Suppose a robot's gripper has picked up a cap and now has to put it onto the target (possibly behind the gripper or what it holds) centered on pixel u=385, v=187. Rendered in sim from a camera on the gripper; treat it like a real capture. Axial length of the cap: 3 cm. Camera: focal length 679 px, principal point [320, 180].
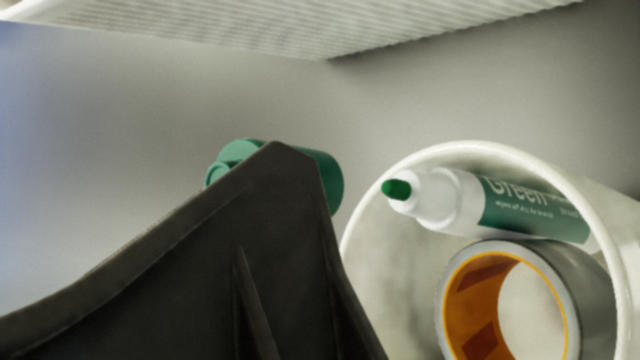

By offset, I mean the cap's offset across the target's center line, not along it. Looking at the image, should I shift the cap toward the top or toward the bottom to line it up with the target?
Shift it toward the top of the image.

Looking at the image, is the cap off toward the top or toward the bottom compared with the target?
It's off toward the bottom of the image.

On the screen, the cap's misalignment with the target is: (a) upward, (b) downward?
(b) downward

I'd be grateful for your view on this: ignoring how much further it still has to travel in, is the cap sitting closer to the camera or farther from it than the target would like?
farther

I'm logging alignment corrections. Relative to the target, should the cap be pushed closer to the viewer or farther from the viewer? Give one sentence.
It should be pushed closer to the viewer.

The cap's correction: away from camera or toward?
Toward the camera.
